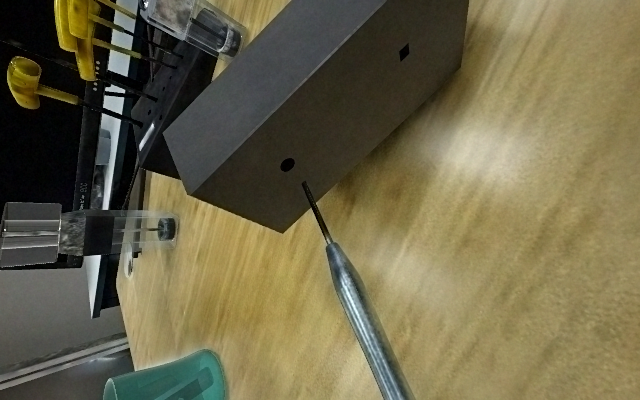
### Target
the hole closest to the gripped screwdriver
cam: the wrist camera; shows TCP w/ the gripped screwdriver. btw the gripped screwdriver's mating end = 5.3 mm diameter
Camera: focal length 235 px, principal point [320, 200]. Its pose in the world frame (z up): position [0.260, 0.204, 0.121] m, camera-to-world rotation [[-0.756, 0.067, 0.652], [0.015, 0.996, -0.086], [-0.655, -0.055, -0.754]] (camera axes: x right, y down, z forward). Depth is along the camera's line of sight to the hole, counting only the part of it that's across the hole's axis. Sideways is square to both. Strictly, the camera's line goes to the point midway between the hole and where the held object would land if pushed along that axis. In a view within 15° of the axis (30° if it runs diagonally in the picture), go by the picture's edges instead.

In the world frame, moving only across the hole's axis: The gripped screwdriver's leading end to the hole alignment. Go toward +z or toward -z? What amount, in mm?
0.2 mm -z
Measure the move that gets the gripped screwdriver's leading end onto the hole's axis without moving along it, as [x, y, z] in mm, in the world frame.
[0.3, 0.3, -0.2]
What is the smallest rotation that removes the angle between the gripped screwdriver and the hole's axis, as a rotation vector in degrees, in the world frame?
[-6, -6, 10]
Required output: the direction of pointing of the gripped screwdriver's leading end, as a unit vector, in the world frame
[0.58, -0.81, -0.14]
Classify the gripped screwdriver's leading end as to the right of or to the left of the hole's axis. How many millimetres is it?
0.3 mm right
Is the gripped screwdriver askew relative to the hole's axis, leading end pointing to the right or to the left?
Right
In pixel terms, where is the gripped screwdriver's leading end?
[303, 182]
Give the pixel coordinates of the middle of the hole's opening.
[287, 165]
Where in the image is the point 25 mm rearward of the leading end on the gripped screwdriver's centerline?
[331, 245]
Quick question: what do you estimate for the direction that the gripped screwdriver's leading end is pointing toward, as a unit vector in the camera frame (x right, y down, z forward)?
[-0.36, -0.76, 0.55]
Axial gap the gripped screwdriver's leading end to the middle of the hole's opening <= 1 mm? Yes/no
No
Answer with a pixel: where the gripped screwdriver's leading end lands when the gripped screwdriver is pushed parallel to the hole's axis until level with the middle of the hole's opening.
[287, 163]
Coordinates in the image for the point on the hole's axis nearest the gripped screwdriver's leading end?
[303, 183]
